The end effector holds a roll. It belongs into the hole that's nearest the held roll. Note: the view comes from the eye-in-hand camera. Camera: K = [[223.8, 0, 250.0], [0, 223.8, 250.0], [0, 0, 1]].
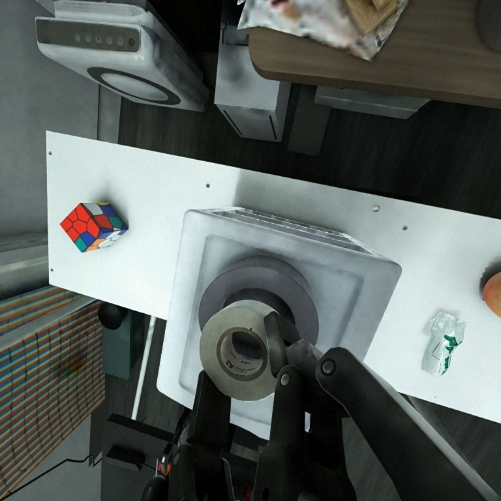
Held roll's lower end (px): [250, 340]
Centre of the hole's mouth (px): [255, 324]
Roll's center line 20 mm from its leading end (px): [241, 354]
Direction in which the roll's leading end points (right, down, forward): [0.27, 0.00, 0.96]
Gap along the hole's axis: 0.0189 m
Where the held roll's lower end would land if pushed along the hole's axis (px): [255, 325]
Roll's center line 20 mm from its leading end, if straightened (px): [243, 361]
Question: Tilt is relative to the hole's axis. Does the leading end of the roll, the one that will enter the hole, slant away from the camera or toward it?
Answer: away
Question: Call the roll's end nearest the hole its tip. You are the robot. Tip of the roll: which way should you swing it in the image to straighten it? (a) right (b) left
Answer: b
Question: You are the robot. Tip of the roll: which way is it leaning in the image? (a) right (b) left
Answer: a
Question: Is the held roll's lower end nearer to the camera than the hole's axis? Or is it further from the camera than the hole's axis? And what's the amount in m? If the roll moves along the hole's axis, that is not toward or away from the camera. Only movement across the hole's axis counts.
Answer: Further, 0.0009 m
